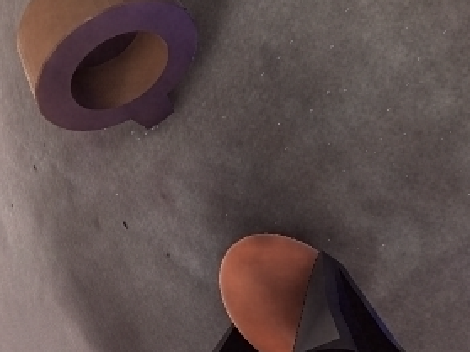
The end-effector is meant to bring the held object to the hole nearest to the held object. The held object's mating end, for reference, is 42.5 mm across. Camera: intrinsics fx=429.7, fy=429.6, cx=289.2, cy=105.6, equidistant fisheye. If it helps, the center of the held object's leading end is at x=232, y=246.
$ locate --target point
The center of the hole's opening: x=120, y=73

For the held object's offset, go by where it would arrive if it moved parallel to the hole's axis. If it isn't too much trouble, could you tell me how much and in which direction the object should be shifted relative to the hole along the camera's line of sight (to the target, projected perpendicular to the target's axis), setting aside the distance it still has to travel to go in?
19.8 mm toward the camera
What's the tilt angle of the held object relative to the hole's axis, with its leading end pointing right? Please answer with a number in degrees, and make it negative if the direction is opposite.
-10
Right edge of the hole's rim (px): x=167, y=46
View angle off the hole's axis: 53°
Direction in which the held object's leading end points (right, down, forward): [-0.72, -0.62, 0.30]
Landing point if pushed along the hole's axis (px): x=135, y=95
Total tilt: 10°
